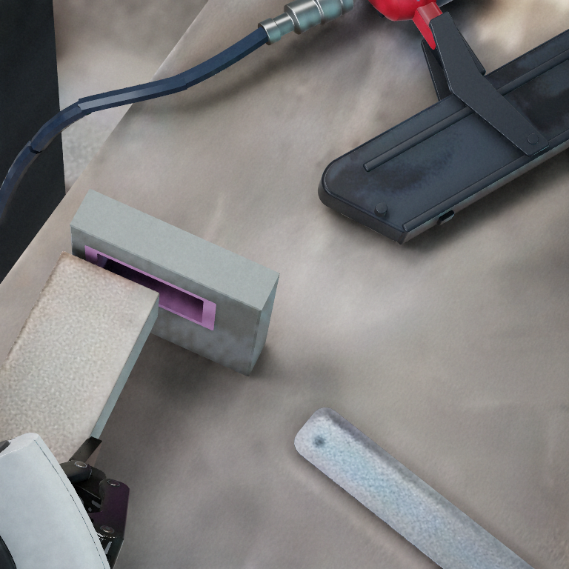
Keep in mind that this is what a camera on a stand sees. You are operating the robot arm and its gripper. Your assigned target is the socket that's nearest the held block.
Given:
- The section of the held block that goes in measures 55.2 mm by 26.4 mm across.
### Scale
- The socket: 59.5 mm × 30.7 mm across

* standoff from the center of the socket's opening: 5.4 mm
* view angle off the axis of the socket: 70 deg
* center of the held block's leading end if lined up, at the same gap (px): (145, 297)
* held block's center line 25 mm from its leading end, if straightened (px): (88, 324)
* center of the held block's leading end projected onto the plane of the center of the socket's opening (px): (115, 274)
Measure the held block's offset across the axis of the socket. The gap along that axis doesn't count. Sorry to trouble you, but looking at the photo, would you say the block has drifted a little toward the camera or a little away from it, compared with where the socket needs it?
away
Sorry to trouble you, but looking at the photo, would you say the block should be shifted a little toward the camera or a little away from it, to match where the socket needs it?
toward
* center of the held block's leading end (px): (110, 283)
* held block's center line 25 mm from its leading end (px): (89, 322)
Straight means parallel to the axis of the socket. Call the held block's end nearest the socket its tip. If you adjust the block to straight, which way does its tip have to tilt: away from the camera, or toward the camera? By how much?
Toward the camera, 6 degrees
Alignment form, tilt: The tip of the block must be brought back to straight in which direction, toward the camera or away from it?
The tip must be brought back 6° toward the camera.
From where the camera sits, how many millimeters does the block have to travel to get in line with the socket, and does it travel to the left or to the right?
18.9 mm, to the right
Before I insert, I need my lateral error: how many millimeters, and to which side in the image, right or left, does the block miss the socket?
18.9 mm, left
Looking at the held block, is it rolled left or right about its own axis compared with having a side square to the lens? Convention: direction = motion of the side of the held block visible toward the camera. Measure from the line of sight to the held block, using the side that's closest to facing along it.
left
